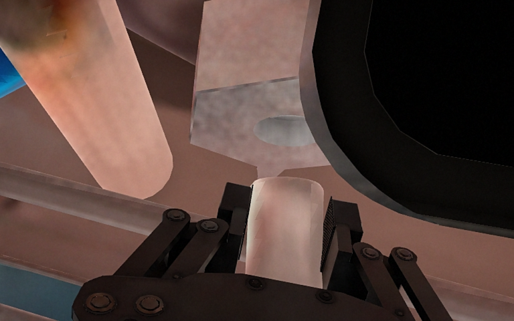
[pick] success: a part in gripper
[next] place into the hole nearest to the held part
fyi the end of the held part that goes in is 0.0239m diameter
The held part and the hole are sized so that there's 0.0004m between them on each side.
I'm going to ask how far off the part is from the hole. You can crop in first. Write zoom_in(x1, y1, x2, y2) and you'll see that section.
zoom_in(140, 50, 410, 320)
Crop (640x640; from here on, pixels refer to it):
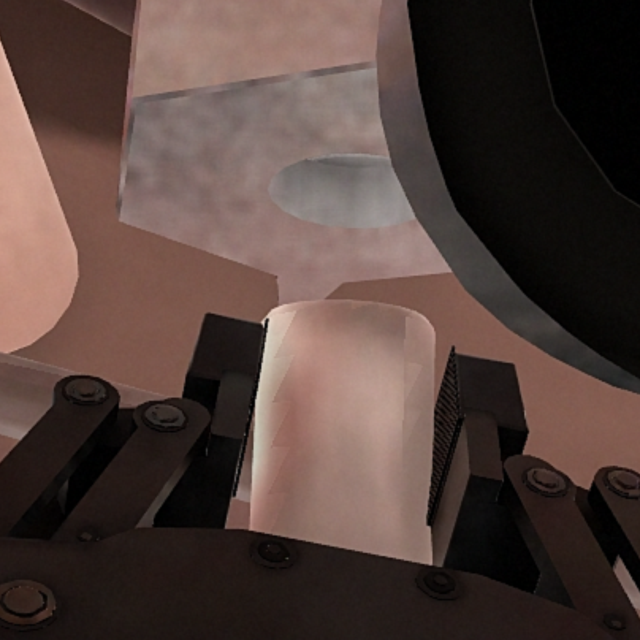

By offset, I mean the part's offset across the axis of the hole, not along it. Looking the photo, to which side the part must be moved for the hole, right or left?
Right

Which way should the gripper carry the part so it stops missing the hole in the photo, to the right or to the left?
It should carry it to the right.

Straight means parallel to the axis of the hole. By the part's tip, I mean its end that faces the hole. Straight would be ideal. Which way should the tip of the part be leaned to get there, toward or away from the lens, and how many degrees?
Away from the lens, 7.1°

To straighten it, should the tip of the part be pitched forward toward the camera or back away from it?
The tip should be pitched back away from the camera.
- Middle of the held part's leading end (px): [347, 318]
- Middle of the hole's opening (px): [355, 193]
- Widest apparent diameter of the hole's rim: 175 px
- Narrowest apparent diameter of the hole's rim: 75 px
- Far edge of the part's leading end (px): [347, 337]
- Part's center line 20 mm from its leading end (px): [342, 464]
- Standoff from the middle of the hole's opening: 19 mm
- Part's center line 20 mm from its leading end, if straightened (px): [343, 460]
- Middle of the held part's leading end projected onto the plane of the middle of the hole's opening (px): [350, 193]
